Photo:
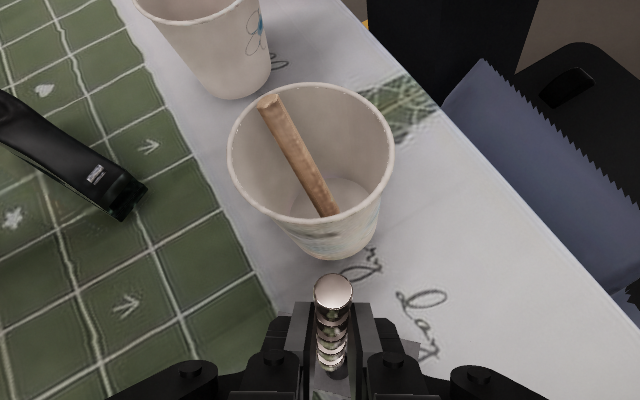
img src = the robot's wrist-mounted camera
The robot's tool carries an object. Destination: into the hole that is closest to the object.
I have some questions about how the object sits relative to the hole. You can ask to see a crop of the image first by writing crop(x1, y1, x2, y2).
crop(290, 300, 390, 400)
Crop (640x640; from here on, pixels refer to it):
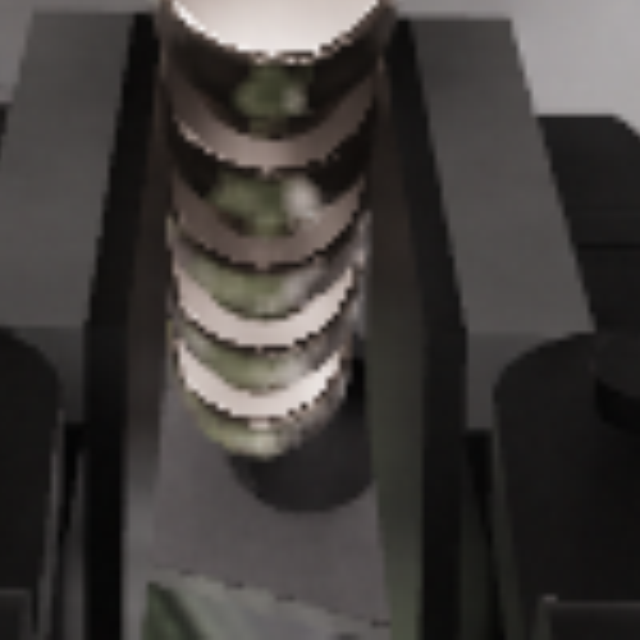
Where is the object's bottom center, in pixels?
[257, 397]
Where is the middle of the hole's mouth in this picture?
[305, 414]
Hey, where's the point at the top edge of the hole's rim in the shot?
[304, 317]
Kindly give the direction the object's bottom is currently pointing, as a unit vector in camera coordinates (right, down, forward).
[0.01, 0.55, 0.84]
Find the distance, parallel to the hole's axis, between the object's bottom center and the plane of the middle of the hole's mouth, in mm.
Can't tell exactly when looking along the axis: roughly 0 to 19 mm. A look from the side would help.
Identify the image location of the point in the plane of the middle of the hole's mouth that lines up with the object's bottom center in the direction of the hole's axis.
[276, 416]
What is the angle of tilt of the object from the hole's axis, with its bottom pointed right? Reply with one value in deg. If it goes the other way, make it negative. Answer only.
-8
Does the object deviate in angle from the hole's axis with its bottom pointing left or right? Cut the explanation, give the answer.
left
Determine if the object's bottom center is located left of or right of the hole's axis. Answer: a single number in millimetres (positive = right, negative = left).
-2.1
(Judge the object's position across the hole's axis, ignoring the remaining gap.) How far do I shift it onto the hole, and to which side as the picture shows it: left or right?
2.1 mm to the right
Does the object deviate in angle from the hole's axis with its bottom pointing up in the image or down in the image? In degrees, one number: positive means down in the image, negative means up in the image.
7
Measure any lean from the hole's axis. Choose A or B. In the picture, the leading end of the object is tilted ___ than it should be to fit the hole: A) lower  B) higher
A
